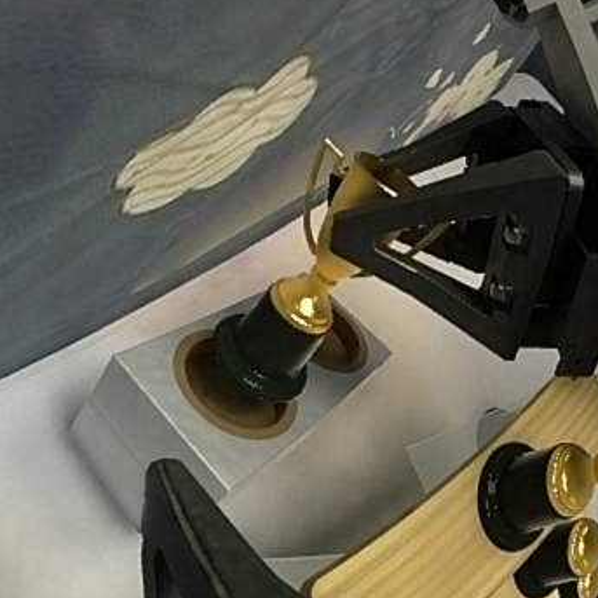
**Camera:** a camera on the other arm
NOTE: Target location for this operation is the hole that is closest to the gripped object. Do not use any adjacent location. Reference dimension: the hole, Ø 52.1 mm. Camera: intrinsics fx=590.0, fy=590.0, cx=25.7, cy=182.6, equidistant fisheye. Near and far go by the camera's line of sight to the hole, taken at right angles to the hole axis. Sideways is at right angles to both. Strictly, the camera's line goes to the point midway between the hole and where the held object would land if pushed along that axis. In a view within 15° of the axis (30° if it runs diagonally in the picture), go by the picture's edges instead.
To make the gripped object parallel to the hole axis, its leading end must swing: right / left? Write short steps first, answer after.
Leading end at (260, 357)
50 mm back along its center line: (326, 272)
If it were straight, that would be at (321, 270)
The difference has a component of 5.3 px right
At about 2.53 px/mm, that's 5.3 / 2.53 = 2.1 mm
Its tail end leans asin(2.1 / 50) = 2° that way, so its leading end points left
So: right

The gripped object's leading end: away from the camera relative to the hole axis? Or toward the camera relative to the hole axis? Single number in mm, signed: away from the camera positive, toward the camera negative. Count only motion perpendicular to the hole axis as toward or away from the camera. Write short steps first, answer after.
Leading end at (260, 357), hole at (237, 381)
Gap along the axis ≈ 14.7 mm
Pushed straight in, it lands at (244, 379)
Its miss has a component of 5.5 px away from the camera
Scale that way ≈ 1.44 px/mm
Offset = 5.5 / 1.44 = 3.8 mm
So: 3.8

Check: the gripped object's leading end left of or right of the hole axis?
right

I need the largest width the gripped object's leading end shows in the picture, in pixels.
109 px

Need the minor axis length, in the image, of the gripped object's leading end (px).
67 px

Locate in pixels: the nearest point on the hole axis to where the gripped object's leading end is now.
(254, 359)
